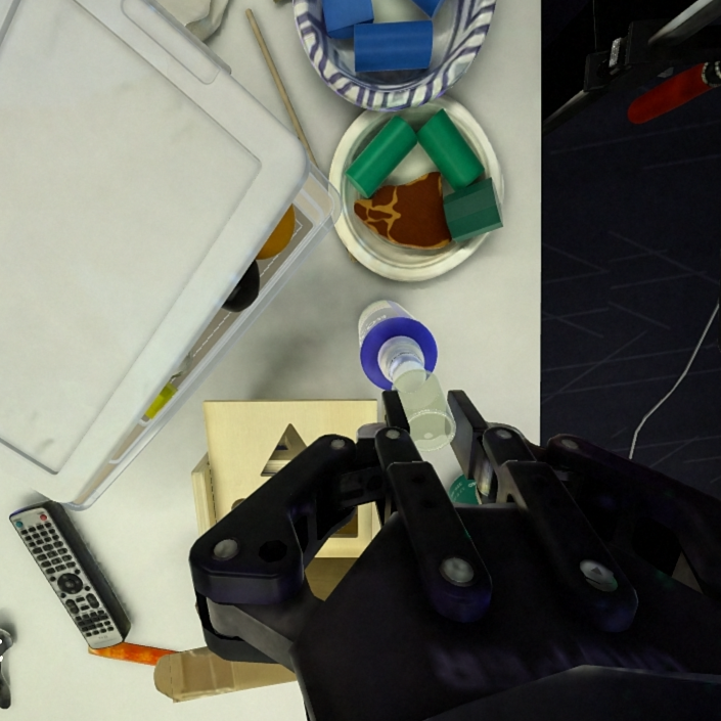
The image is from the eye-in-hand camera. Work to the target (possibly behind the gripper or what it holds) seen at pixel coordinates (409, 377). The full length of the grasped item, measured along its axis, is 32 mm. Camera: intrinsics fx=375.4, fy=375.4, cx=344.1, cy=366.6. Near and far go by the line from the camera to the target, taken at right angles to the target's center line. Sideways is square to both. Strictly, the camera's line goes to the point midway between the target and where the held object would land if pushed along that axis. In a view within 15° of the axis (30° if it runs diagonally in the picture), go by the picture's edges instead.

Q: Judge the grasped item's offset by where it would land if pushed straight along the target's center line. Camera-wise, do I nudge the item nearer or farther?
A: nearer
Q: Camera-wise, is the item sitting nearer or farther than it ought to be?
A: farther
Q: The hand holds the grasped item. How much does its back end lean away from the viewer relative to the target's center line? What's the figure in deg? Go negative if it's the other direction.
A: 12
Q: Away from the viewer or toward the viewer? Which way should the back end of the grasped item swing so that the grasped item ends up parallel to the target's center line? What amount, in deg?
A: toward, 12 degrees
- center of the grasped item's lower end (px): (416, 390)
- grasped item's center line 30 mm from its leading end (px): (427, 429)
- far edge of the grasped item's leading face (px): (425, 408)
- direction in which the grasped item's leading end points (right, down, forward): [0.00, -0.48, 0.88]
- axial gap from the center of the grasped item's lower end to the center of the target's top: 15.4 mm
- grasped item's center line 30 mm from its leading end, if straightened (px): (428, 414)
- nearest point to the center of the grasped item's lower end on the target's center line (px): (414, 386)
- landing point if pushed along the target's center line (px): (411, 381)
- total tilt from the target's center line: 14 degrees
